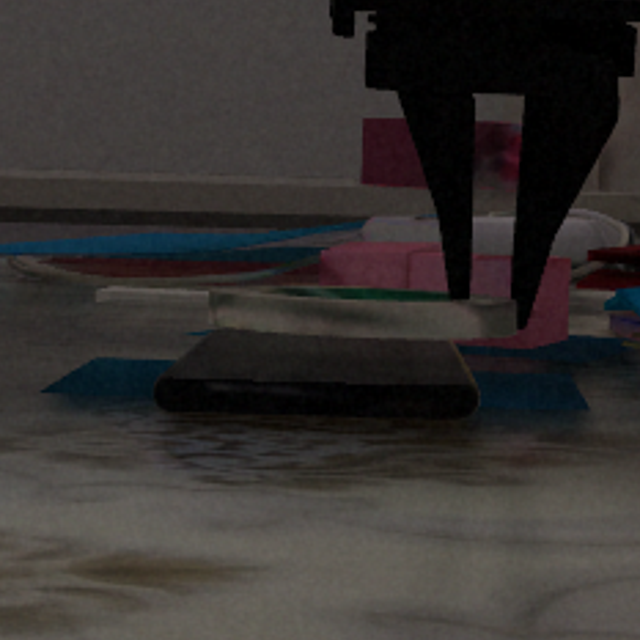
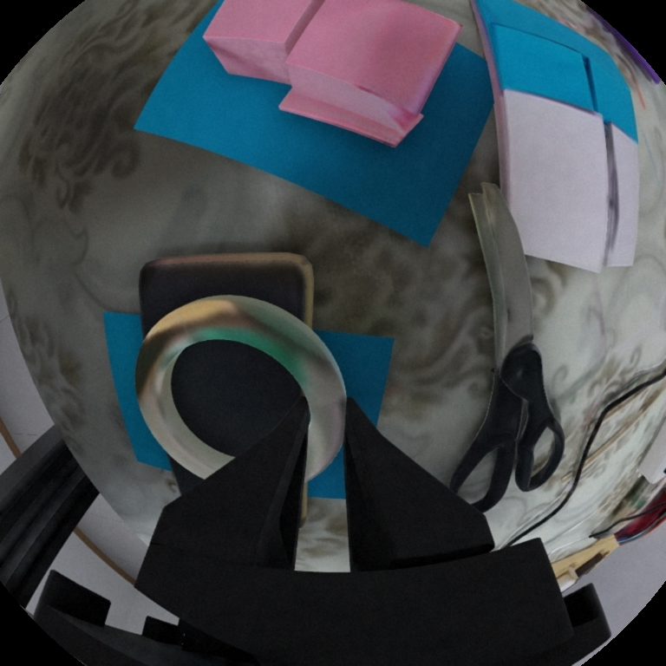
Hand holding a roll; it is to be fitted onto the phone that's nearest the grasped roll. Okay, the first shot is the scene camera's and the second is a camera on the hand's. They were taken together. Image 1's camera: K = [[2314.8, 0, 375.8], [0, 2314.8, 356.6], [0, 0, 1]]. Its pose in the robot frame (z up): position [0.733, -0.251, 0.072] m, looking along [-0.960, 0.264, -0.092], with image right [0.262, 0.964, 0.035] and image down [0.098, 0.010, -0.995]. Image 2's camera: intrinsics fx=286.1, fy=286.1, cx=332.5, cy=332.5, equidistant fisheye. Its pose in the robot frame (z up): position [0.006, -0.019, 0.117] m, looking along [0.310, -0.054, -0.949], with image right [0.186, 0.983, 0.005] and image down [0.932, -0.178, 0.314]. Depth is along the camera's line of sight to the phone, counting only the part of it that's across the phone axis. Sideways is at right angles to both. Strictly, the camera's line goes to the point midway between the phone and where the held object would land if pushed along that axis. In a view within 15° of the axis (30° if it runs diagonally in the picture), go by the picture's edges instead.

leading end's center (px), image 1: (362, 326)
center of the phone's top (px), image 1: (323, 352)
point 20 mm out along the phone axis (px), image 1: (325, 284)
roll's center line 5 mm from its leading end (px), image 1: (362, 310)
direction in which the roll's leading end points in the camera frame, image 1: [-0.04, 1.00, 0.08]
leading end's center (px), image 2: (237, 403)
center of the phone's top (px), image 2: (223, 431)
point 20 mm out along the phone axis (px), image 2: (209, 458)
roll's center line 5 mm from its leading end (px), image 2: (233, 409)
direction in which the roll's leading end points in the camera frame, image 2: [-0.01, -0.30, 0.95]
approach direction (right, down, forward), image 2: [0.00, -0.31, 0.95]
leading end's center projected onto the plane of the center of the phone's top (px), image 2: (240, 396)
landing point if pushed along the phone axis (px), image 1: (361, 347)

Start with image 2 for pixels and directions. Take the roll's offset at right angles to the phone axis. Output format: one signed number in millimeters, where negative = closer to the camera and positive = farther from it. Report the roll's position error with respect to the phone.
-24.6
